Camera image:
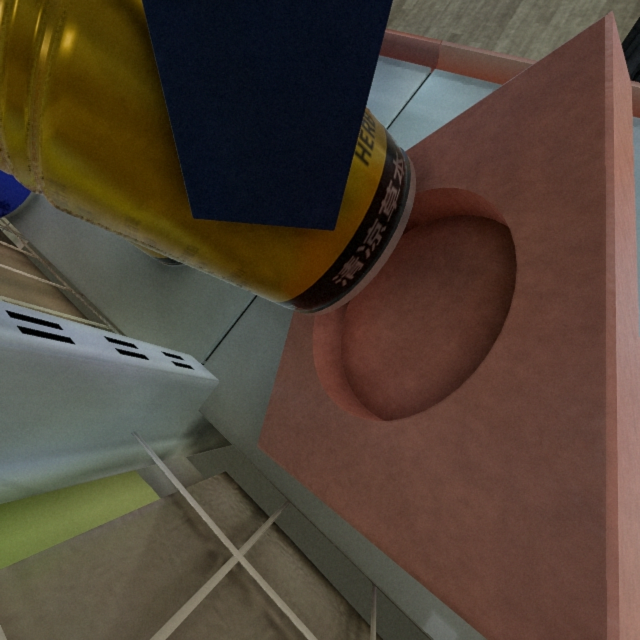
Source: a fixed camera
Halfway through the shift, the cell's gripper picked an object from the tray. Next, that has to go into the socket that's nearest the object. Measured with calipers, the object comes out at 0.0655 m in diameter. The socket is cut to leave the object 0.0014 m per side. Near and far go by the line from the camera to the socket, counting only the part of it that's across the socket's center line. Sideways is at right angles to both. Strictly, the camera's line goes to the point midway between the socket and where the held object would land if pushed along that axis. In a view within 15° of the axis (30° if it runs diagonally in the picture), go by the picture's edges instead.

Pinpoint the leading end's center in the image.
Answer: (337, 233)
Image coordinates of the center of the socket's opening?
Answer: (382, 298)
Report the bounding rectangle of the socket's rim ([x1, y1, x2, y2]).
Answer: [312, 188, 515, 421]
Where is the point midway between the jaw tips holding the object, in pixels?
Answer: (269, 139)
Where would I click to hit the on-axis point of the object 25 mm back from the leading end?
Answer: (280, 193)
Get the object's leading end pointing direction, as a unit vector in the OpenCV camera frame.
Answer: [0.76, 0.33, 0.55]
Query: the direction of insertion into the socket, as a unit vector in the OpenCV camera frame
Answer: [0.79, 0.32, 0.52]
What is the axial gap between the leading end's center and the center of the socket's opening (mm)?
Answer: 6
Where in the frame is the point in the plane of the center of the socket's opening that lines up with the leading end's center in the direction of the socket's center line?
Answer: (350, 241)
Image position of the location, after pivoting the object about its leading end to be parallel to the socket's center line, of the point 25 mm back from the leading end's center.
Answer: (279, 195)
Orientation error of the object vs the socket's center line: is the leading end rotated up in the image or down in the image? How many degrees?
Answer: 2 degrees down
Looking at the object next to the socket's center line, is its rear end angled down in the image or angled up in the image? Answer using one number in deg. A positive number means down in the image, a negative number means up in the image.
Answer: -2
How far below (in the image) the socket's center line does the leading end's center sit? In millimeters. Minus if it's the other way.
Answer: -10
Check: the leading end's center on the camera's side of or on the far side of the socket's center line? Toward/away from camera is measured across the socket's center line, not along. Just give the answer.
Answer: far side
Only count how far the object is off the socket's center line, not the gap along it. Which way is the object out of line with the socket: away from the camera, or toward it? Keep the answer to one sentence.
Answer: It is out of line away from the camera.
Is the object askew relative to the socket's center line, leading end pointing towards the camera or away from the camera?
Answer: away
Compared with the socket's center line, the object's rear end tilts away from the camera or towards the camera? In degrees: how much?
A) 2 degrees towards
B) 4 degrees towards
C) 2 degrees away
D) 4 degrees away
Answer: A
